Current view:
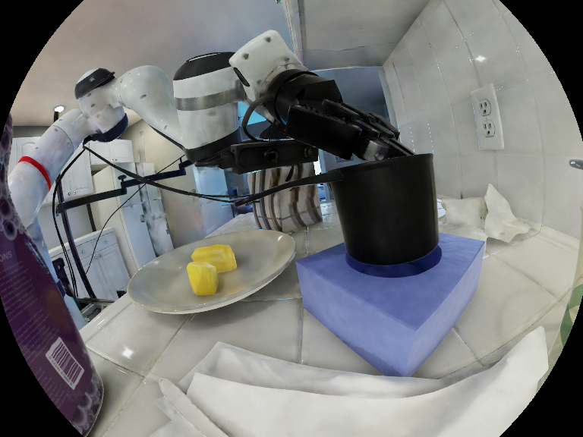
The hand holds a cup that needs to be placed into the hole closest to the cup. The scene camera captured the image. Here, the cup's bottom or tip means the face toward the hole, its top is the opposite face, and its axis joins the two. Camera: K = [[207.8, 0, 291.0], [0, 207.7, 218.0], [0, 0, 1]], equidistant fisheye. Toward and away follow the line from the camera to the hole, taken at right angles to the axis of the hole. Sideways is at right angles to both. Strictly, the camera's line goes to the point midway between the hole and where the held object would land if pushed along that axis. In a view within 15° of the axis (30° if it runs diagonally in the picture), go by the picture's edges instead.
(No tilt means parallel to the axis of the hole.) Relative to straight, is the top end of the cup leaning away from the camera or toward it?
It leans 3.4 degrees away from the camera.
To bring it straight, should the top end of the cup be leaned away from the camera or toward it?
Lean it 3.4 degrees toward the camera.
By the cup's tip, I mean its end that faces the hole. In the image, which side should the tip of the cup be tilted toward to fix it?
Left
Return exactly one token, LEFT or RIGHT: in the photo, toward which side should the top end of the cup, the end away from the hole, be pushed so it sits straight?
RIGHT
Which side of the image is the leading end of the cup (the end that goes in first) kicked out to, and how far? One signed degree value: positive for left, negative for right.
-4.4°
